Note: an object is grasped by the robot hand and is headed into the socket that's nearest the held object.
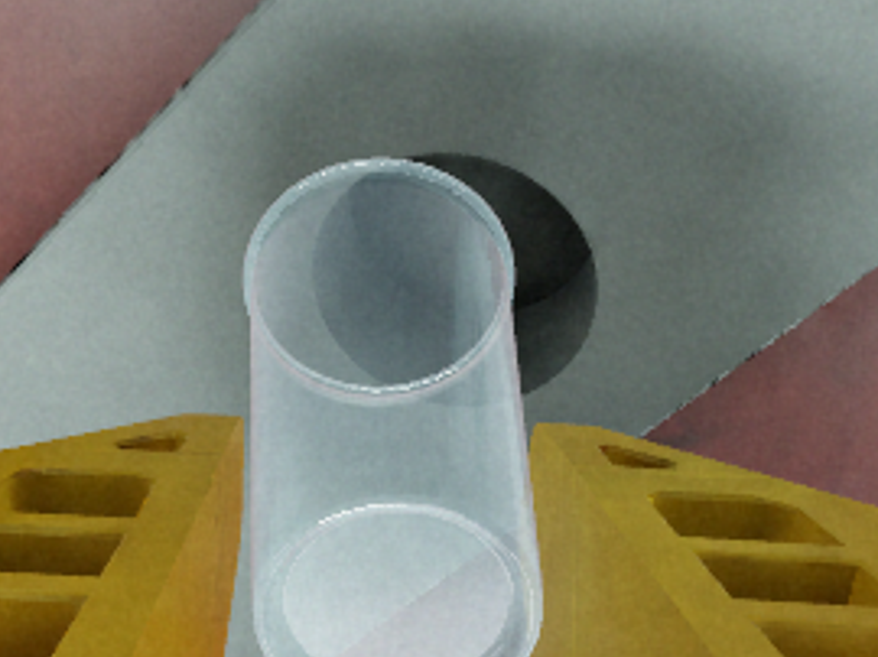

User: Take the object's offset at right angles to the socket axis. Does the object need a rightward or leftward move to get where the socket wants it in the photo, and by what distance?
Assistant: Rightward, 8.6 mm
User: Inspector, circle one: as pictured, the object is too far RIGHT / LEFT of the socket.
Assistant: Left
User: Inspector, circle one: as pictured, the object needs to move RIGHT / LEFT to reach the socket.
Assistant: Right
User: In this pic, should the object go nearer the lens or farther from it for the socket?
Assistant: Farther
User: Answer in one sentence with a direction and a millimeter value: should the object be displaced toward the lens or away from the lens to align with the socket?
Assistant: It should be displaced 2.7 mm away from the lens.
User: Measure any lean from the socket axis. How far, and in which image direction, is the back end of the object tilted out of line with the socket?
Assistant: 11.5° to the right
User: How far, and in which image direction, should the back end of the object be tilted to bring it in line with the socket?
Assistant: 11.5° to the left
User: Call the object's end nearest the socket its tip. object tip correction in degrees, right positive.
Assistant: 11.5
